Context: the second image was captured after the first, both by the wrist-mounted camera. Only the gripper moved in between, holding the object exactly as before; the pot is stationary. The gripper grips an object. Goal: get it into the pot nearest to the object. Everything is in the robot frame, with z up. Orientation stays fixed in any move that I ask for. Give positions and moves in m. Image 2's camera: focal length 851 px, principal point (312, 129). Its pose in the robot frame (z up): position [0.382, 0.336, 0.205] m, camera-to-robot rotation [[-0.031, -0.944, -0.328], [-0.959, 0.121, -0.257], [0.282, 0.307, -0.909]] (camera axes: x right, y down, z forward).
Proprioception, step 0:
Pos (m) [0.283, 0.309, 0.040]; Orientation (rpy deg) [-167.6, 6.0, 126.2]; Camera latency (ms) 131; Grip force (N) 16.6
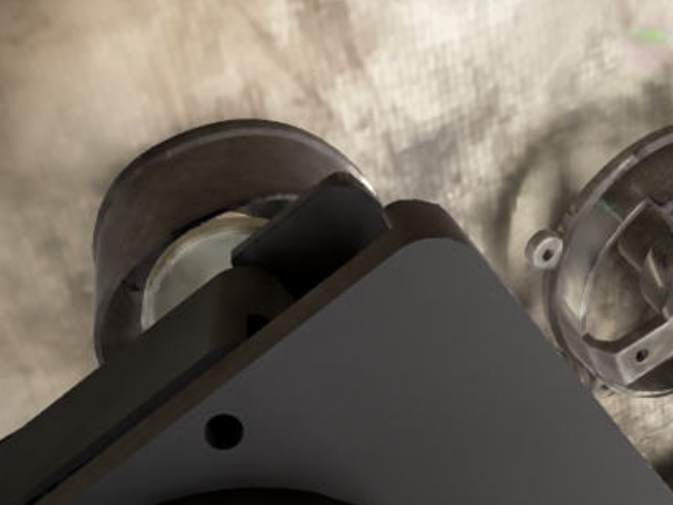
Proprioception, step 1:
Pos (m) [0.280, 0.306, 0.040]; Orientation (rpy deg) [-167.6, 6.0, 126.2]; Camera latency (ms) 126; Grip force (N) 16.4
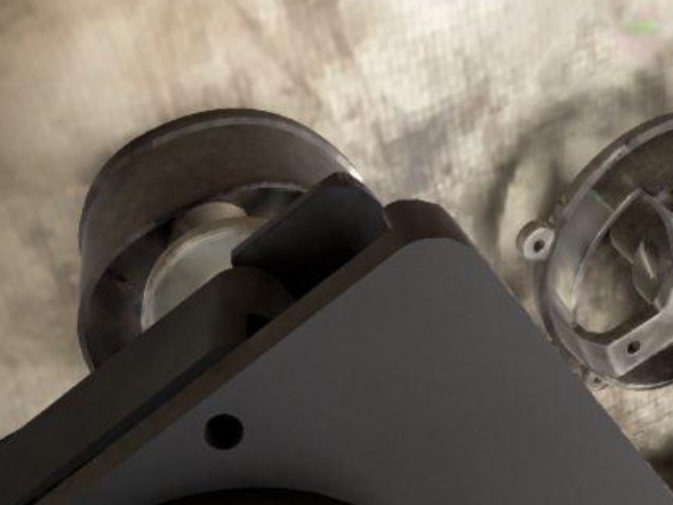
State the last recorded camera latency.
126 ms
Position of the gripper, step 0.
[0.283, 0.309, 0.040]
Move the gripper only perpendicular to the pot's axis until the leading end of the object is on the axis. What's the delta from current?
[-0.009, -0.001, 0.000]
